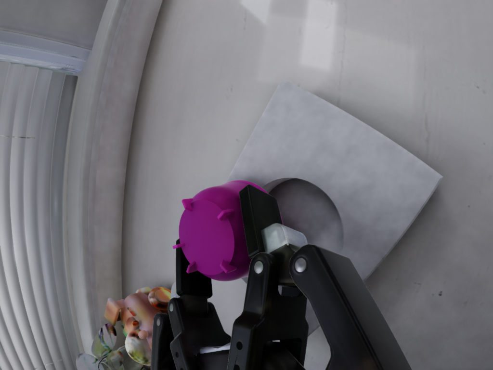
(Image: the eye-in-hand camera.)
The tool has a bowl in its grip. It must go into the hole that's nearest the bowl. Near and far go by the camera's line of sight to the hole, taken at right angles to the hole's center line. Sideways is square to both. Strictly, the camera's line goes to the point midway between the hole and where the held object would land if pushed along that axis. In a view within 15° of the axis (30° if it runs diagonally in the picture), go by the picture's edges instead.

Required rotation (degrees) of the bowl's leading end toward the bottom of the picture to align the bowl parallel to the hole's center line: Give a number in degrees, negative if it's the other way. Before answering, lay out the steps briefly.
Leading end at (240, 229)
30 mm back along its center line: (205, 237)
If it were straight, that would be at (206, 238)
The difference has a component of 0.7 px toward the top of the picture
At about 1.93 px/mm, that's 0.7 / 1.93 = 0.4 mm
Its rear end leans asin(0.4 / 30) = 1° that way, so its leading end points toward the bottom of the picture
So: -1
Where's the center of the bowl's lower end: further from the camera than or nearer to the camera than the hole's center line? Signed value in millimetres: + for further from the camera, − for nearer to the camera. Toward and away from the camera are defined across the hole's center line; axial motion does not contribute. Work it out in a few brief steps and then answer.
Leading end at (240, 229), hole at (288, 233)
Gap along the axis ≈ 7.3 mm
Pushed straight in, it lands at (246, 227)
Its miss has a component of 37.9 px further from the camera
Scale that way ≈ 1.42 px/mm
Offset = 37.9 / 1.42 = 26.7 mm
So: 26.7
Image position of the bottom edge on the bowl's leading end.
(255, 275)
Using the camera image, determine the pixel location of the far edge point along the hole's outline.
(246, 246)
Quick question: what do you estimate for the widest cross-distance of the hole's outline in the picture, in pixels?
109
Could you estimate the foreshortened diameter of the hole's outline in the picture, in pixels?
98
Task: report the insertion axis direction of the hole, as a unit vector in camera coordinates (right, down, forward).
[0.56, -0.02, 0.83]
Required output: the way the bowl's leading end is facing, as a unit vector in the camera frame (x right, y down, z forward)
[0.57, -0.01, 0.82]
